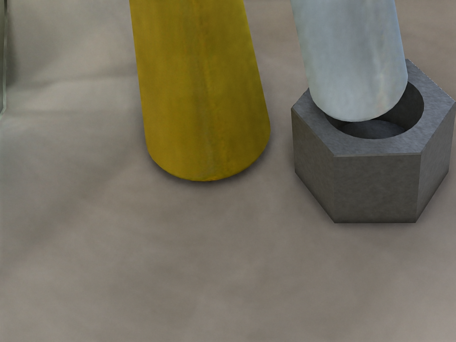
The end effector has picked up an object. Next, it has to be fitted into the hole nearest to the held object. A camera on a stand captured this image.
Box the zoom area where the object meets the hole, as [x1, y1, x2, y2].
[206, 0, 456, 250]
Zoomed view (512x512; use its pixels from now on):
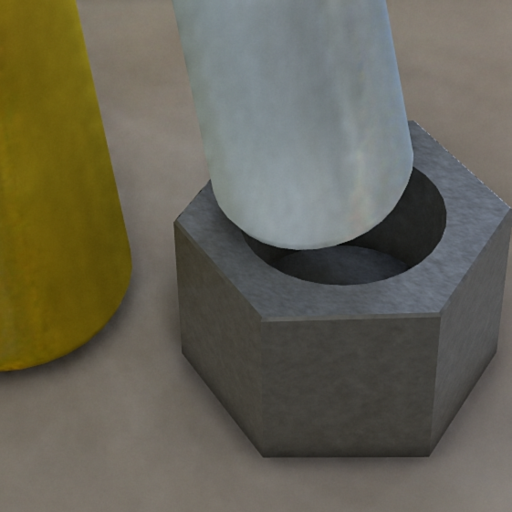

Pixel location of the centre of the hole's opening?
(341, 213)

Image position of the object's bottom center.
(314, 180)

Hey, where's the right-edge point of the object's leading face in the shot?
(410, 171)

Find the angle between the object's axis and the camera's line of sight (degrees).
44

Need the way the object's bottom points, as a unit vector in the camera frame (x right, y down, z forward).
[0.25, 0.61, 0.75]

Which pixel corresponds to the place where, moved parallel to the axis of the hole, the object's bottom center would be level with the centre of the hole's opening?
(313, 201)

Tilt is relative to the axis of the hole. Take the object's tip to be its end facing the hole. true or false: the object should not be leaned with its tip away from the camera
true

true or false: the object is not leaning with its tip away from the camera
false

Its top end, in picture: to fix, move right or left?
right

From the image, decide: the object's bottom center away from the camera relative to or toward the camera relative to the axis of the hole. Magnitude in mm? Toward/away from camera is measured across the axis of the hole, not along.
3.3 mm away

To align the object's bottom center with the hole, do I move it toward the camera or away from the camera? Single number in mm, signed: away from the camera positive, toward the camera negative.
-3.3

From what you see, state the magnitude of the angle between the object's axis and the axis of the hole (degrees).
10
